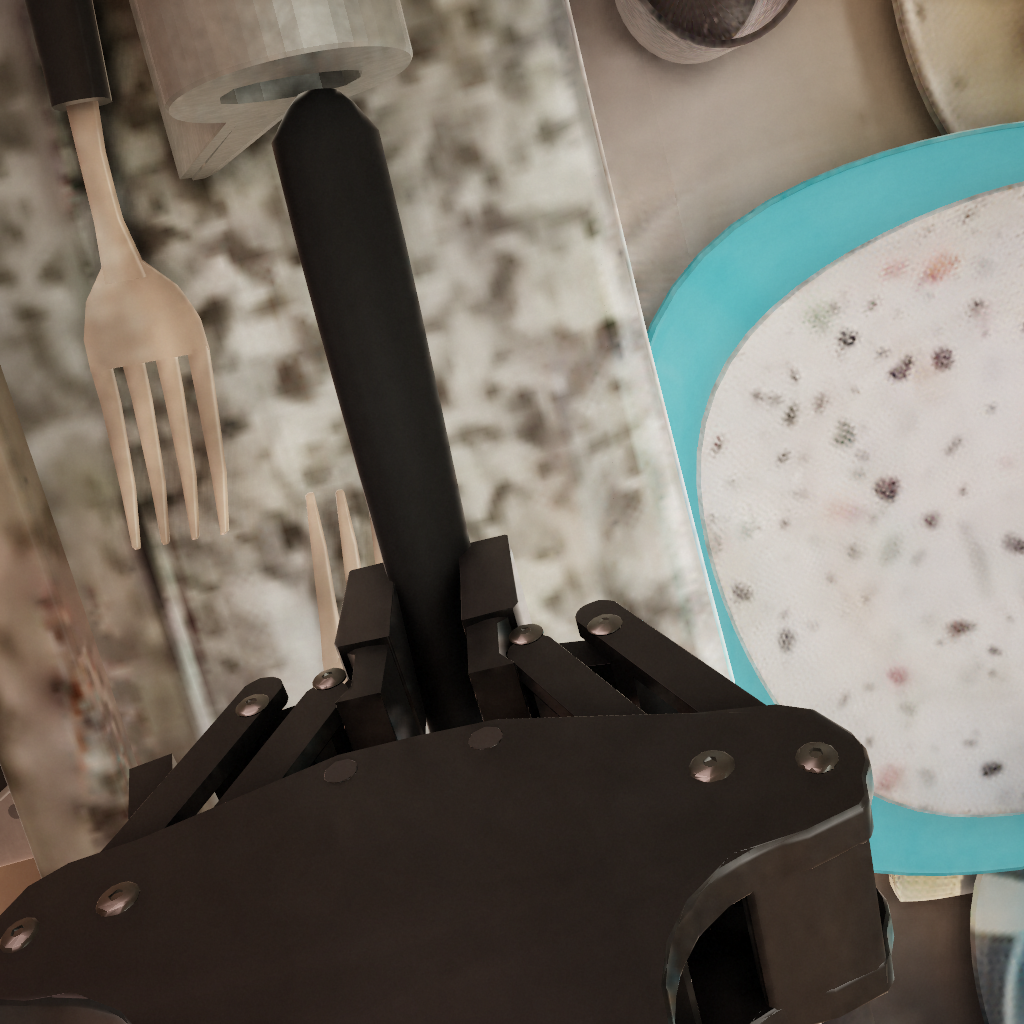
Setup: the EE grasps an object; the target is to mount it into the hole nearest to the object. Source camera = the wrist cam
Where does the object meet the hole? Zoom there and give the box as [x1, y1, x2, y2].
[100, 20, 580, 500]
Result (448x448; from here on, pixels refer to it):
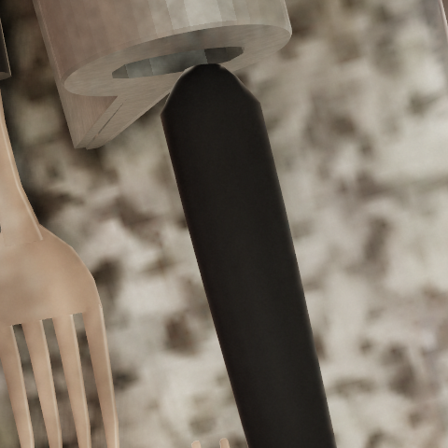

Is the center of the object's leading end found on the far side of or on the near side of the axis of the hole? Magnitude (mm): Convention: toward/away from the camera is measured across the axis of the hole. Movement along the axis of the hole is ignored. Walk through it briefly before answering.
Leading end at (202, 75), hole at (179, 62)
Gap along the axis ≈ 1.8 mm
Pushed straight in, it lands at (199, 64)
Its miss has a component of 6.0 px to the far side
Scale that way ≈ 1.39 px/mm
Offset = 6.0 / 1.39 = 4.3 mm
Answer: 4.3 mm to the far side

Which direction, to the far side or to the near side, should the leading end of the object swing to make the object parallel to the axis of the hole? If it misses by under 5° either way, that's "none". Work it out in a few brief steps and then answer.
If it were straight, the object would be seen about 79° from end-on
It's seen about 65° from end-on
Its back end leans 79 - 65 = 14° to the near side, so its leading end points to the far side
Answer: near side

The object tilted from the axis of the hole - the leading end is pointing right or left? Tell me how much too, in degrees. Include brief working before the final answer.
Leading end at (202, 75)
50 mm back along its center line: (275, 375)
If it were straight, that would be at (281, 378)
The difference has a component of 5.6 px left
At about 6.18 px/mm, that's 5.6 / 6.18 = 0.9 mm
Its back end leans asin(0.9 / 50) = 1° that way, so its leading end points right
Answer: 1° right

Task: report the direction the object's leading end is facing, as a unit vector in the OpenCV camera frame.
[-0.24, -0.97, 0.07]

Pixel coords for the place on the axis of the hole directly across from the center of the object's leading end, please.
(182, 74)
